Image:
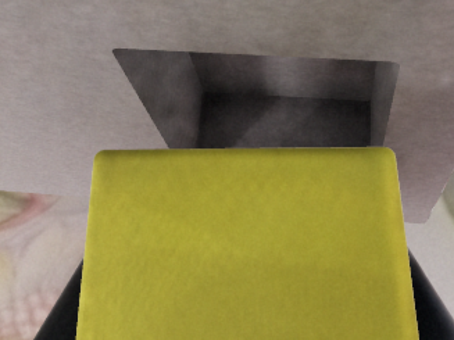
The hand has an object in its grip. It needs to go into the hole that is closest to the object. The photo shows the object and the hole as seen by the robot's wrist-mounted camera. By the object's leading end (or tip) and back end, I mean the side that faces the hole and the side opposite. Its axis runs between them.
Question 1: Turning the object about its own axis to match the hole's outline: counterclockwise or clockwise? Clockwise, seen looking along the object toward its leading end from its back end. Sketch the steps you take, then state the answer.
Across its leading end, its midline runs from (130, 218) to (359, 216)
Matched to the hole, that would run from (132, 220) to (359, 213)
So it's rolled about 5° clockwise
So: Counterclockwise

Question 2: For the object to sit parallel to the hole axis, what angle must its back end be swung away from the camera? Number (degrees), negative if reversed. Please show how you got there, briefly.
If it were straight, the object would be seen about 79° from end-on
It's seen about 77° from end-on
Its back end leans 79 - 77 = 2° closer to the camera, so its leading end points farther from the camera
So: 2

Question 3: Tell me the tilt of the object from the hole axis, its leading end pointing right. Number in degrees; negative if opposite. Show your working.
Leading end at (244, 217)
10 mm back along its center line: (245, 301)
If it were straight, that would be at (237, 301)
The difference has a component of 8.4 px right
At about 8.16 px/mm, that's 8.4 / 8.16 = 1.0 mm
Its back end leans asin(1.0 / 10) = 6° that way, so its leading end points left
So: -6
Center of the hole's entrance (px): (268, 141)
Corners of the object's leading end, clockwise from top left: (92, 146), (396, 143), (336, 260), (153, 261)
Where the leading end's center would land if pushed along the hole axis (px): (251, 139)
